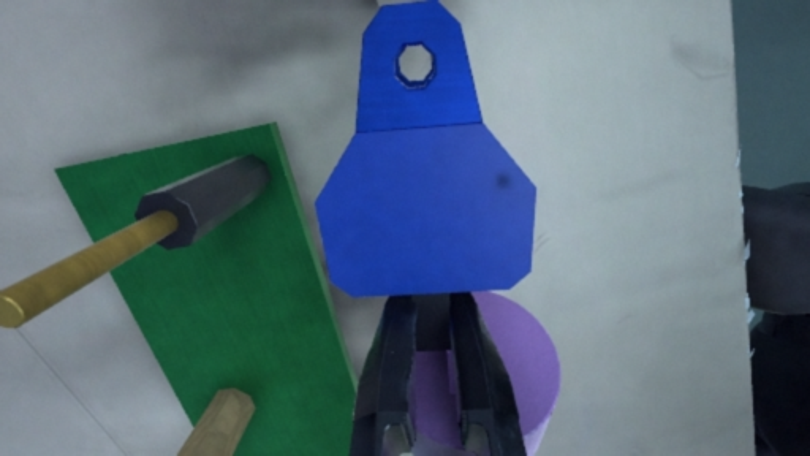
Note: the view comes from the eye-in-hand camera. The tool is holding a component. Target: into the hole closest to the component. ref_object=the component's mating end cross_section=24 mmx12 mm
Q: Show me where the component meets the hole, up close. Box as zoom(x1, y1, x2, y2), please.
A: zoom(240, 26, 670, 456)
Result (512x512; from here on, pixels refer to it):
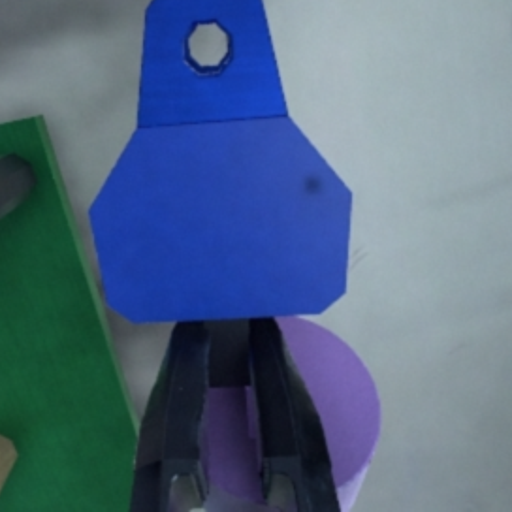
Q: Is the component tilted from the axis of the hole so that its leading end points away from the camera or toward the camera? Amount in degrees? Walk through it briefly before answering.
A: Leading end at [229, 359]
50 mm back along its center line: [218, 206]
If it were straight, that would be at [220, 236]
The difference has a component of 35.4 px away from the camera
At about 2.58 px/mm, that's 35.4 / 2.58 = 13.7 mm
Its back end leans asin(13.7 / 50) = 16° that way, so its leading end points toward the camera
Answer: 16° toward
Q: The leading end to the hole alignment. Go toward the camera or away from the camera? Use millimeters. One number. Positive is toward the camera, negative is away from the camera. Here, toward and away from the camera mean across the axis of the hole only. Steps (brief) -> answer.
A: Leading end at [229, 359], hole at [271, 392]
Gap along the axis ≈ 6.8 mm
Pushed straight in, it lands at [230, 371]
Its miss has a component of 19.7 px away from the camera
Scale that way ≈ 2.91 px/mm
Offset = 19.7 / 2.91 = 6.8 mm
Answer: 6.8
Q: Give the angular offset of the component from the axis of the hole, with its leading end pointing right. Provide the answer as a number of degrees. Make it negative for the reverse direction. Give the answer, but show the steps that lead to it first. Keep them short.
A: Leading end at [229, 359]
50 mm back along its center line: [218, 206]
If it were straight, that would be at [220, 236]
The difference has a component of 4.0 px left
At about 4.08 px/mm, that's 4.0 / 4.08 = 1.0 mm
Its back end leans asin(1.0 / 50) = 1° that way, so its leading end points right
Answer: 1
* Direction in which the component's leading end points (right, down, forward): [0.09, 0.90, 0.43]
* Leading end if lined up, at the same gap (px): [272, 379]
